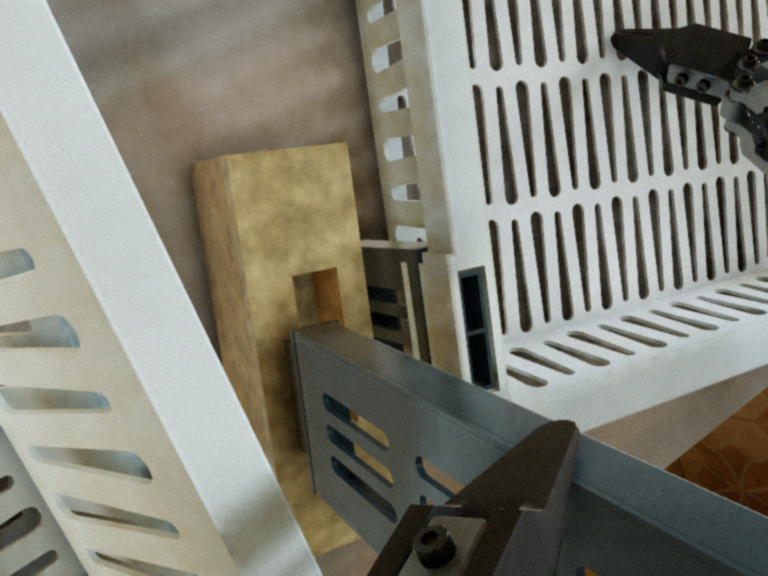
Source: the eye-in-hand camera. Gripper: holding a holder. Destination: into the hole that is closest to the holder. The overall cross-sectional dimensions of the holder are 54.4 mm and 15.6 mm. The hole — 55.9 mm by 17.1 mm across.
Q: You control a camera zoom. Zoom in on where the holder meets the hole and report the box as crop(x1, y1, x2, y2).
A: crop(150, 156, 570, 576)
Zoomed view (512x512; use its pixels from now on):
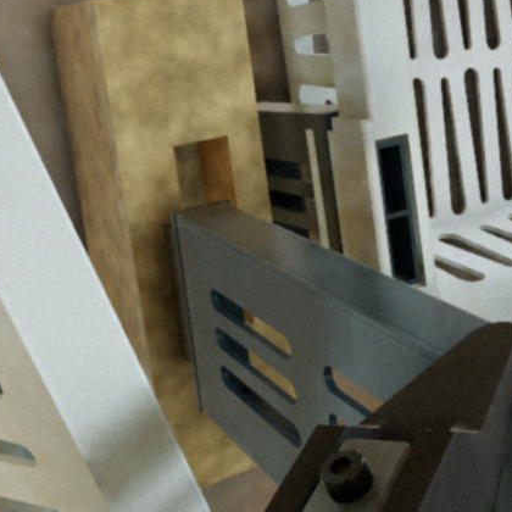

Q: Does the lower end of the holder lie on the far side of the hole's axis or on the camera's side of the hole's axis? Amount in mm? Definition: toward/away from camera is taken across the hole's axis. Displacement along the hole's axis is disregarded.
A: 4.3 mm to the camera's side

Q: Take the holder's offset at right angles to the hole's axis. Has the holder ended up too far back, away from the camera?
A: No

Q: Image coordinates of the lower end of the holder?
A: (187, 287)

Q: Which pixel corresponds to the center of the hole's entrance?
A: (214, 237)

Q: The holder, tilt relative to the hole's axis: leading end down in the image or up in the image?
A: Up

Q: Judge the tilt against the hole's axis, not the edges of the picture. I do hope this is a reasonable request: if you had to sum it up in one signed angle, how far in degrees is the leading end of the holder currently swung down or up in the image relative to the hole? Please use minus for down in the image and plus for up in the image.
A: +6°

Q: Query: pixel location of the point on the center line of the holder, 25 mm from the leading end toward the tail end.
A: (222, 312)

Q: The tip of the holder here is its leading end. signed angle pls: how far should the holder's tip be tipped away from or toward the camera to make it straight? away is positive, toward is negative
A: -2°

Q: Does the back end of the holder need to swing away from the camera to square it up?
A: Yes

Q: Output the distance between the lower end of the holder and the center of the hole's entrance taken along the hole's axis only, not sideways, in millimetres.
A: 2.0

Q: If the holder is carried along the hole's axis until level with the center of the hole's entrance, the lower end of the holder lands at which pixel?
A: (184, 286)
